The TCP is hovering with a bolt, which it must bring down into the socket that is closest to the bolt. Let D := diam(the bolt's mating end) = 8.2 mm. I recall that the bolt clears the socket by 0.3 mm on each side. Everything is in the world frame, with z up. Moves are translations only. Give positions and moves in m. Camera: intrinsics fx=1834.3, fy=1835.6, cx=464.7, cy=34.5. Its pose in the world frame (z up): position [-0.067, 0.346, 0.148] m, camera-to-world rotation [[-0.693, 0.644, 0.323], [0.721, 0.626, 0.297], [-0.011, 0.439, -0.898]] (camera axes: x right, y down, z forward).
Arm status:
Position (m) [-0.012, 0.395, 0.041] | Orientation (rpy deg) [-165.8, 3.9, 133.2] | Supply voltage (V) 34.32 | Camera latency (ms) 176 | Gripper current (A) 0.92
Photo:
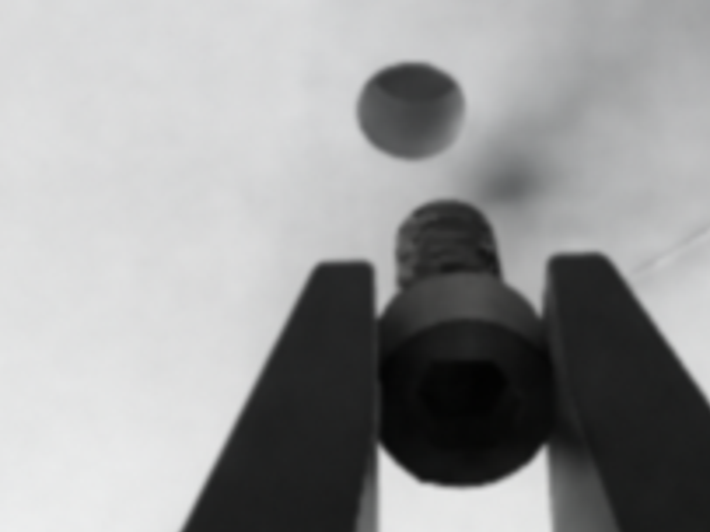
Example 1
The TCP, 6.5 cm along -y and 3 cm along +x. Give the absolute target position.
[0.018, 0.330, 0.041]
